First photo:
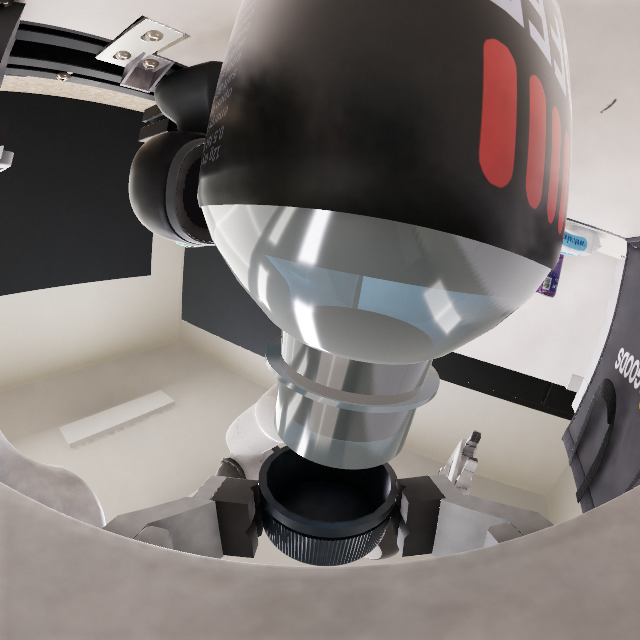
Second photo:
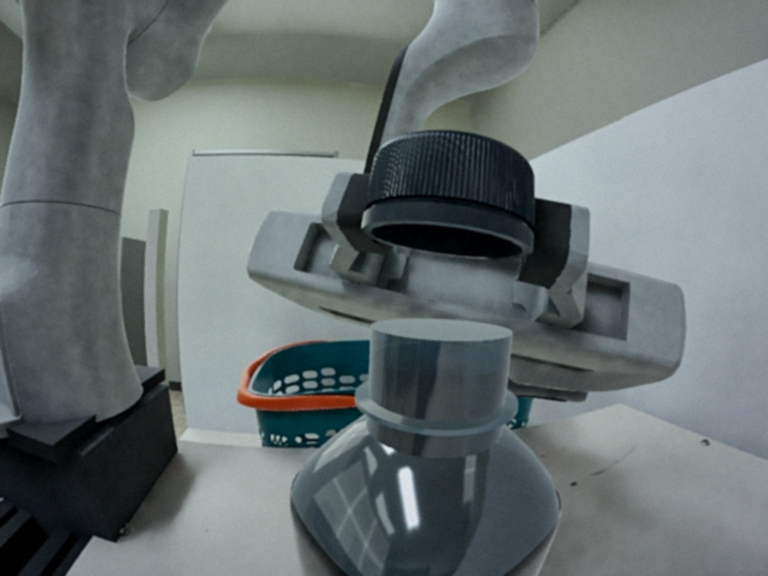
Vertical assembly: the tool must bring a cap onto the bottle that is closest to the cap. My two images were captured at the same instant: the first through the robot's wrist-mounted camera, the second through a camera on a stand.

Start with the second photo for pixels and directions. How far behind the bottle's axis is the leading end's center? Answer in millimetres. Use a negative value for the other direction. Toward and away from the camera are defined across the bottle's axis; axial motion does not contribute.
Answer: -0.6
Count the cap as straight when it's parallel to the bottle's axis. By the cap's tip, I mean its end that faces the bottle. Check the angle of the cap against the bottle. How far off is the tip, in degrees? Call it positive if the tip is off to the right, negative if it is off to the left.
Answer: -5°
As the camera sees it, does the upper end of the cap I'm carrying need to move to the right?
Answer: No
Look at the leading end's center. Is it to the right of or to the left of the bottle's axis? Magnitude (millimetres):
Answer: Right, 0.3 mm
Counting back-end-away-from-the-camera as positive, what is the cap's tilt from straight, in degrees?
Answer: 3 degrees
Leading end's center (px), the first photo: (329, 476)
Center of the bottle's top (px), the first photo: (340, 423)
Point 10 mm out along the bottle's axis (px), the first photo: (333, 454)
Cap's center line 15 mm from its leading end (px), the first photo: (325, 511)
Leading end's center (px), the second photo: (446, 243)
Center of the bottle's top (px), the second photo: (441, 327)
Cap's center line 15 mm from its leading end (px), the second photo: (453, 182)
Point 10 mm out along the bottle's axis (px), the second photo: (443, 284)
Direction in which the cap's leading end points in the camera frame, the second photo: [-0.14, 0.99, -0.01]
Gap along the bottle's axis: 19.2 mm
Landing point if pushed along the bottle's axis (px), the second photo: (442, 327)
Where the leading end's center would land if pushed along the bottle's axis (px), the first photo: (341, 422)
